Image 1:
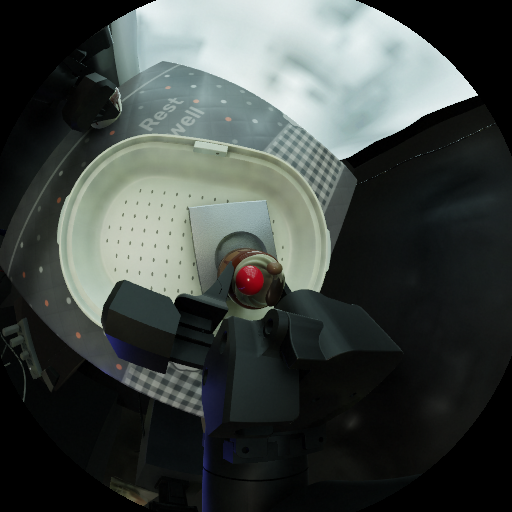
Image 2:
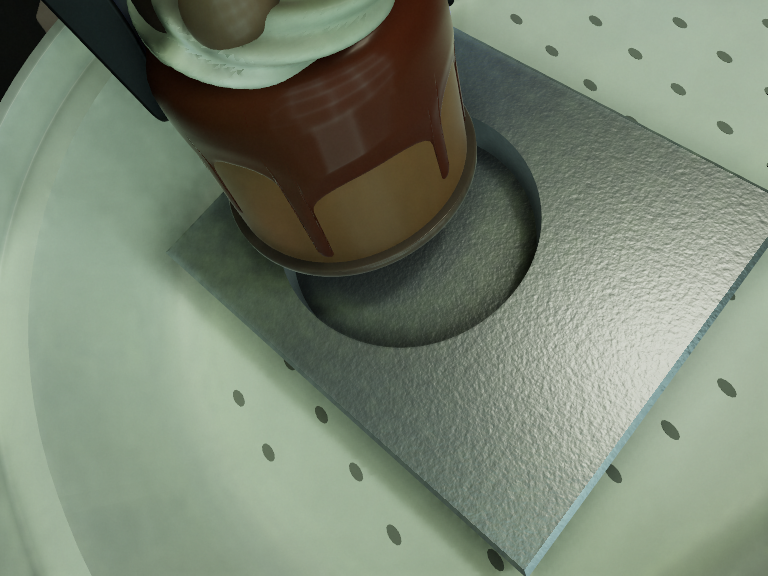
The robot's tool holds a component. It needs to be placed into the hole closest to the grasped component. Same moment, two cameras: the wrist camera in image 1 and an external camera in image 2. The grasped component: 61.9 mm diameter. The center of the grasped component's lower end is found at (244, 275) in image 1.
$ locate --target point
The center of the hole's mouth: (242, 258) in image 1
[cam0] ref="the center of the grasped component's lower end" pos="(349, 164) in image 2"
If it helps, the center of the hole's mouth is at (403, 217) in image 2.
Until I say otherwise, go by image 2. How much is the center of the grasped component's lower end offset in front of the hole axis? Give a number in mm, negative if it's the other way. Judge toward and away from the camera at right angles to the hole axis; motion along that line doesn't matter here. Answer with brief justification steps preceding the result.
Image 2: leading end at (349, 164), hole at (403, 217)
Image 1: leading end at (244, 275), hole at (242, 258)
Let g be the gap along the axis, d the offset away from image 2's camera, and s the offset to the right in image 2
s ≈ -8.2 mm
In image 2 it looks 16.1 mm out along the axis: 0.47 g + 0.88 d + 0.06 s = 16.1
In image 1 it looks -1.3 mm out along the axis: 0.27 g - 0.52 d - 0.81 s = -1.3
Solving: g = 3.4 mm, d = 17.0 mm
Answer: -17.0

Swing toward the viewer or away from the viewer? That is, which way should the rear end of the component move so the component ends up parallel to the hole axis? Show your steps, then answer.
If it were straight, the component would be seen about 35° from end-on
It's seen about 40° from end-on
Its rear end leans 40 - 35 = 5° away from the viewer, so its leading end points toward the viewer
Answer: toward

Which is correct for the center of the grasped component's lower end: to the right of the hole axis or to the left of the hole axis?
left
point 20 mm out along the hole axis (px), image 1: (247, 257)
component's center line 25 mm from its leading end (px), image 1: (250, 277)
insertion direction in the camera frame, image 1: [-0.33, 0.07, 0.94]
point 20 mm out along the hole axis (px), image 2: (391, 173)
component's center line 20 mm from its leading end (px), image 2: (325, 107)
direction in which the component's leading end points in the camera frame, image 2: [0.19, 0.41, 0.89]
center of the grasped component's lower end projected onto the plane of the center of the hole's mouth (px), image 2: (352, 172)
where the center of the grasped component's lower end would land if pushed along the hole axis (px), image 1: (243, 274)

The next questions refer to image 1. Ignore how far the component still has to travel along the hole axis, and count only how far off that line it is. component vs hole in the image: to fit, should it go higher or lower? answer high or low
high
